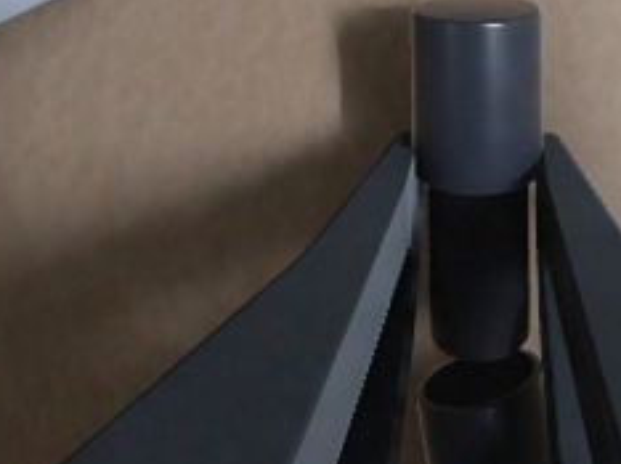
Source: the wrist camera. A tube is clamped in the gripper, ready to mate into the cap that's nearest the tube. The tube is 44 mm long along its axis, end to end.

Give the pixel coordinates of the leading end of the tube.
(479, 326)
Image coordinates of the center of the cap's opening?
(479, 376)
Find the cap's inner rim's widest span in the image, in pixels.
114
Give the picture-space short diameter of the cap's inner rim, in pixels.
51
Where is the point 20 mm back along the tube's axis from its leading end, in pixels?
(478, 180)
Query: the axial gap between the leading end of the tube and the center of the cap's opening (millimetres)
6.9
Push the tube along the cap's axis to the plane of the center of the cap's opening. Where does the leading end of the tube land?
(490, 383)
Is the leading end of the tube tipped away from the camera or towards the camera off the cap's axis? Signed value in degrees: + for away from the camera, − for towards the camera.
15
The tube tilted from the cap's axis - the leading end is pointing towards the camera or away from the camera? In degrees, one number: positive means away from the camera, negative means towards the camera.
15
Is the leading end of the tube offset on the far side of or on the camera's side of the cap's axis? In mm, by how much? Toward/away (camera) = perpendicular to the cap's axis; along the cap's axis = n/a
2.9 mm to the camera's side
